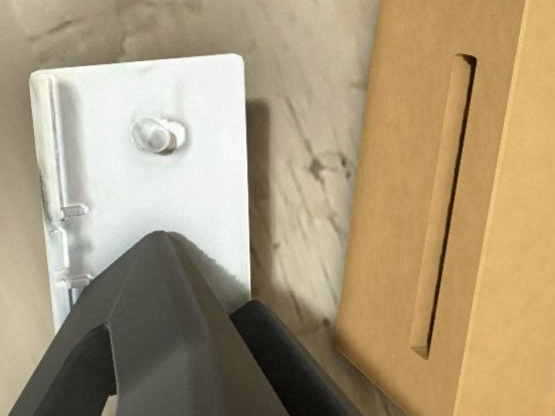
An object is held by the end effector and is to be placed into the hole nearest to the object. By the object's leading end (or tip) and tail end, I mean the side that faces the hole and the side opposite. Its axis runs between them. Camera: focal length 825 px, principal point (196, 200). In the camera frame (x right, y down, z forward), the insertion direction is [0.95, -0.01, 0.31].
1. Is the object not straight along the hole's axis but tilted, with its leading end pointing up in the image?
yes

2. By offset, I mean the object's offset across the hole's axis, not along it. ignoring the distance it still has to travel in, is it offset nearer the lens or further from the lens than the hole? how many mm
nearer the lens, 4 mm

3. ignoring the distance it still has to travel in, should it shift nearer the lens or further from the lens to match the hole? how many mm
further from the lens, 4 mm

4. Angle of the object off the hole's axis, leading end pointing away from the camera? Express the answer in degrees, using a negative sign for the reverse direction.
1
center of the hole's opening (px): (440, 211)
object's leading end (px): (247, 217)
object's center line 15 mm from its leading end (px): (139, 234)
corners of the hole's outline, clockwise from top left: (454, 52), (477, 56), (427, 362), (408, 347)
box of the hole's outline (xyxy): [408, 52, 477, 362]
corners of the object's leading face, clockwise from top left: (239, 57), (245, 59), (253, 361), (248, 356)
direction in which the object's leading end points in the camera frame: [0.93, -0.14, 0.33]
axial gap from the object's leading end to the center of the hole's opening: 33 mm
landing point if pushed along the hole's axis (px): (458, 214)
